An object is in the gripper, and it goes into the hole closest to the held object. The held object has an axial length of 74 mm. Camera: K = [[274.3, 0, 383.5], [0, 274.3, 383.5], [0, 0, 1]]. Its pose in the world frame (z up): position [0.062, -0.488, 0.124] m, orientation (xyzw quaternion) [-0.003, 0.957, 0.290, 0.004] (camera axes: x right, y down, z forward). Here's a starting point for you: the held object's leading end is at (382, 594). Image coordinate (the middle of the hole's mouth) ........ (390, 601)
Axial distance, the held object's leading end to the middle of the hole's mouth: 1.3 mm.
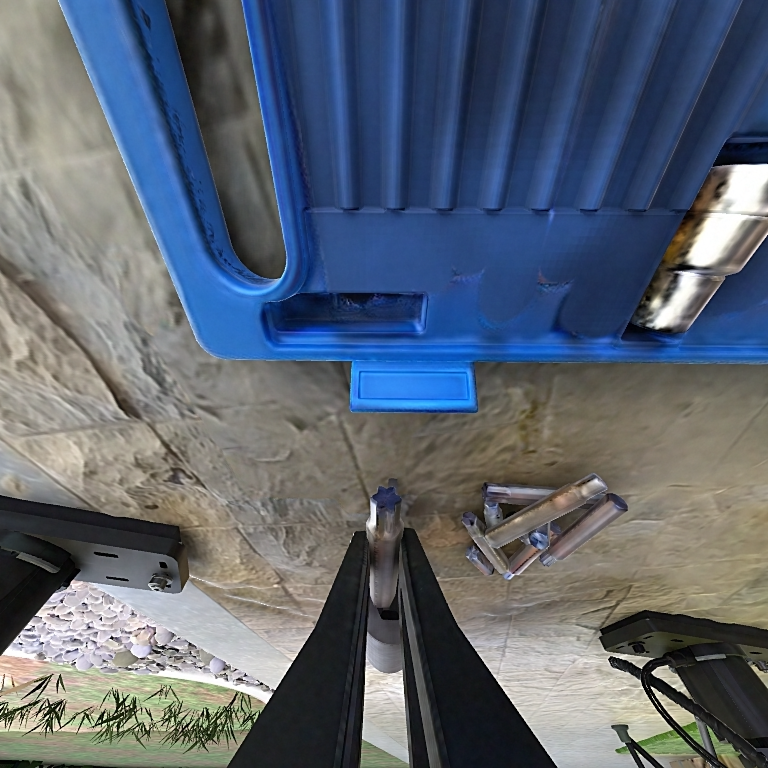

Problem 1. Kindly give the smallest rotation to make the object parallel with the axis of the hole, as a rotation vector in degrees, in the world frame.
[3, 0, 1]
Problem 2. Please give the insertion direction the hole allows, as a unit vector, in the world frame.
[0.00, 1.00, 0.00]
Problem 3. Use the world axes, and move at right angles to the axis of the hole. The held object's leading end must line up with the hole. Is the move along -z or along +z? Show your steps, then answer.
Move right ≈ 3.5 mm, along [-1.00, 0.00, 0.02]
Move farther from the camera ≈ -1.9 mm, along [-0.02, 0.00, -1.00]
z: 3.5 × 0.02 + -1.9 × -1.0 = 2.0 mm
So: +z
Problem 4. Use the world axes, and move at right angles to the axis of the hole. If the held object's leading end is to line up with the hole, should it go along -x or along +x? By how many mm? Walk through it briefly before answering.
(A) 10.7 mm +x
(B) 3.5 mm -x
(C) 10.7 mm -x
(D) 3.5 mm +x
Move right ≈ 3.5 mm, along [-1.00, 0.00, 0.02]
Move farther from the camera ≈ -1.9 mm, along [-0.02, 0.00, -1.00]
x: 3.5 × -1.0 + -1.9 × -0.02 = -3.5 mm
So: B
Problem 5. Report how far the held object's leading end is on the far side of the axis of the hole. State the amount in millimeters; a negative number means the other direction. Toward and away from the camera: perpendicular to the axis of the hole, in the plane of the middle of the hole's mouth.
1.9
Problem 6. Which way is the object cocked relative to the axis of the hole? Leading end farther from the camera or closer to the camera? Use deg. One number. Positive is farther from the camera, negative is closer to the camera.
3
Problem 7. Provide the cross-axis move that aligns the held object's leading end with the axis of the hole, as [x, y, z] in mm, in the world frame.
[-3.4, 0.0, 2.0]
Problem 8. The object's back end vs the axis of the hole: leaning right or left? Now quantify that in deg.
right, 1 degree
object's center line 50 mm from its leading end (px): (384, 540)
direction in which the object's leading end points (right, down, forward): [-0.02, 0.80, 0.60]
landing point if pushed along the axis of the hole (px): (382, 595)
